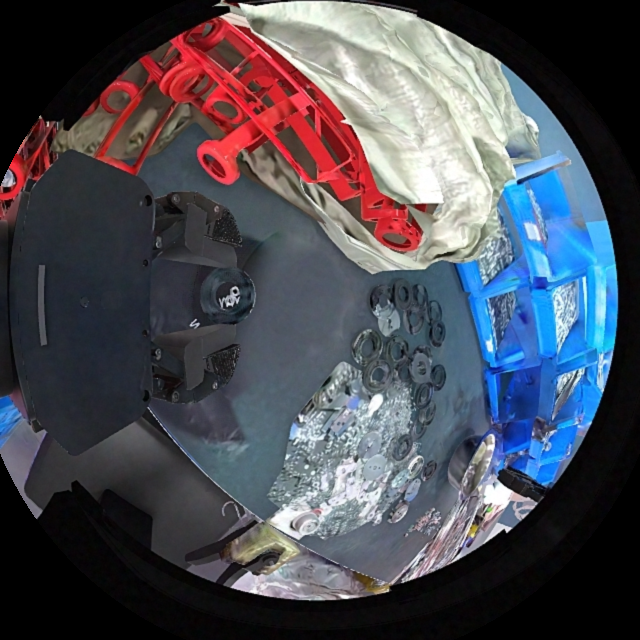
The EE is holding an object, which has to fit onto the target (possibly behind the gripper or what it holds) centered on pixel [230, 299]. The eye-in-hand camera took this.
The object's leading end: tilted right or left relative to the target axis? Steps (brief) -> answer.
Leading end at [228, 295]
10 mm back along its center line: [224, 295]
If it were straight, that would be at [229, 294]
The difference has a component of 5.6 px left
At about 1.25 px/mm, that's 5.6 / 1.25 = 4.5 mm
Its tail end leans asin(4.5 / 10) = 27° that way, so its leading end points right
So: right

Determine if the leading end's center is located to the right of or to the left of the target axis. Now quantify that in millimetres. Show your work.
Leading end at [228, 295], target at [230, 299]
Gap along the axis ≈ 25.1 mm
Pushed straight on, it lands at [224, 299]
Its miss has a component of 5.6 px left
Scale that way ≈ 1.05 px/mm
Offset = 5.6 / 1.05 = 5.3 mm
So: left, 5.3 mm

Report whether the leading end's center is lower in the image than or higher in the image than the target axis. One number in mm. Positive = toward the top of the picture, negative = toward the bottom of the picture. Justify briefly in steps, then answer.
Leading end at [228, 295], target at [230, 299]
Gap along the axis ≈ 25.1 mm
Pushed straight on, it lands at [224, 299]
Its miss has a component of 0.6 px toward the top of the picture
Scale that way ≈ 1.08 px/mm
Offset = 0.6 / 1.08 = 0.6 mm
So: 0.6

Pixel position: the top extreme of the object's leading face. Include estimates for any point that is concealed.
[228, 267]

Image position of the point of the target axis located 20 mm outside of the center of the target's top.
[233, 297]

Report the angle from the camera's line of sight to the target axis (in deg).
10°

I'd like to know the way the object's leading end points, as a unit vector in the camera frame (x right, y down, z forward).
[-0.04, -0.08, 1.00]

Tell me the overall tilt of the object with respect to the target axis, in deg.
28°
